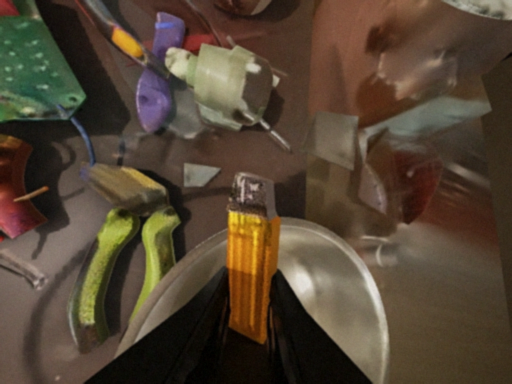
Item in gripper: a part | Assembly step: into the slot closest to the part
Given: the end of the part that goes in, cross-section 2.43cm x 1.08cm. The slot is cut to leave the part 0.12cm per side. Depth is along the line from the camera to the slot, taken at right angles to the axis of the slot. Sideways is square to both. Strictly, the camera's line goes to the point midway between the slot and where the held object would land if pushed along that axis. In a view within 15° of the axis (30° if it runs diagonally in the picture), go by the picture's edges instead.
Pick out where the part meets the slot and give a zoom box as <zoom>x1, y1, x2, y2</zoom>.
<zoom>130, 124, 390, 384</zoom>
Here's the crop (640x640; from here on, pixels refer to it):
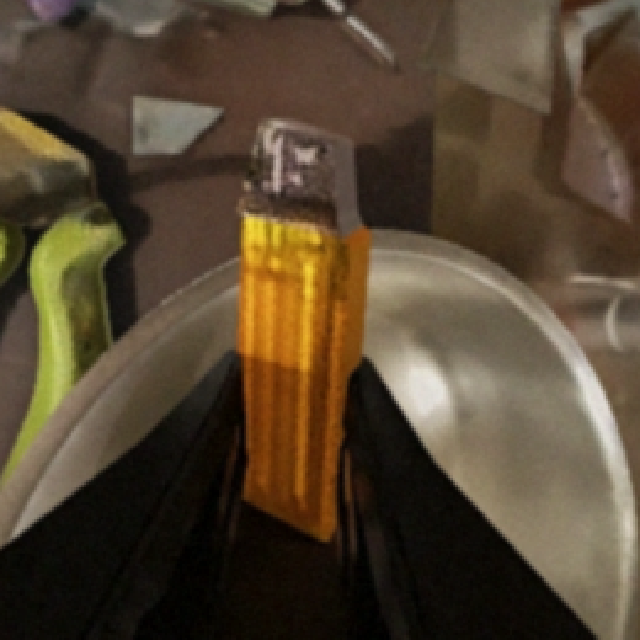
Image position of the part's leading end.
(288, 499)
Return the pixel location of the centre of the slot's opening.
(298, 510)
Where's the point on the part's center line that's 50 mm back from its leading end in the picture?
(308, 285)
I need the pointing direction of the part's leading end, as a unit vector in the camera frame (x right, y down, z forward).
[-0.09, 0.98, 0.16]
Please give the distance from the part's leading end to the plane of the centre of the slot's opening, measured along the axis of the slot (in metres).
0.0030 m
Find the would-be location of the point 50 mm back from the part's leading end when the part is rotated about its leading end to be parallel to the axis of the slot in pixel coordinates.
(367, 310)
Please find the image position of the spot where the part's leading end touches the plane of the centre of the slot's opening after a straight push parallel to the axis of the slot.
(284, 509)
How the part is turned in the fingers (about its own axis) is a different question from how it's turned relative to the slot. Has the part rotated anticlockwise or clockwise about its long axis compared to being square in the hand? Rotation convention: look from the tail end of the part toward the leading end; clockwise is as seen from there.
Clockwise
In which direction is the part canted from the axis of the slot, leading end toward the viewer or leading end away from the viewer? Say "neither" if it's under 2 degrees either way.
neither
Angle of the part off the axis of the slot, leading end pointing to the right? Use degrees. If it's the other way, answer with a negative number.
14.4
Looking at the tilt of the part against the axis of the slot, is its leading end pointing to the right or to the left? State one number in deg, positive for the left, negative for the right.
-14.4
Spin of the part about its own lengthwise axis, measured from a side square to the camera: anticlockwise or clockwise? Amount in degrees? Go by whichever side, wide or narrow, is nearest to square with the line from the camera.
Clockwise, 24.8 degrees
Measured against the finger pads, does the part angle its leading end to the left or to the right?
Left
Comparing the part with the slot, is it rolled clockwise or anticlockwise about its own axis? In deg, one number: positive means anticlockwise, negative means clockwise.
-33.6
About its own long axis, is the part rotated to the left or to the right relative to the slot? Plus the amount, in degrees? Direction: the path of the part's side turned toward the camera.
Left, 33.6 degrees
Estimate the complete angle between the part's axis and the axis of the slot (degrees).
14.5 degrees
